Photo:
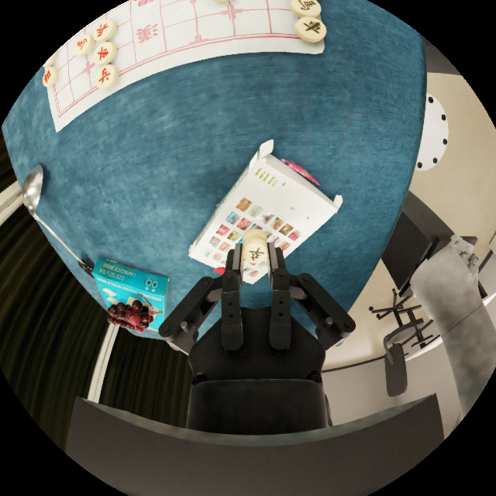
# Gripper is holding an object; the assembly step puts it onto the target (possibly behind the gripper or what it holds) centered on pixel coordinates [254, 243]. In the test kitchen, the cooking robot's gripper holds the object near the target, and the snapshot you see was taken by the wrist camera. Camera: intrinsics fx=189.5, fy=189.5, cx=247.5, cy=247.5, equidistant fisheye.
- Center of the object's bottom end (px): [255, 247]
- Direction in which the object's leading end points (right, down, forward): [0.02, -0.60, 0.80]
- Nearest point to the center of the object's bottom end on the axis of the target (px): [255, 248]
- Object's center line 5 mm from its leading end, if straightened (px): [255, 251]
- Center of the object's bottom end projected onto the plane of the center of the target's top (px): [254, 243]
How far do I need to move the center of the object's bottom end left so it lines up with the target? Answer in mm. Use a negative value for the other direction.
0.0
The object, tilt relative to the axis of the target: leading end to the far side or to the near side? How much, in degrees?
Far side, 5.3°
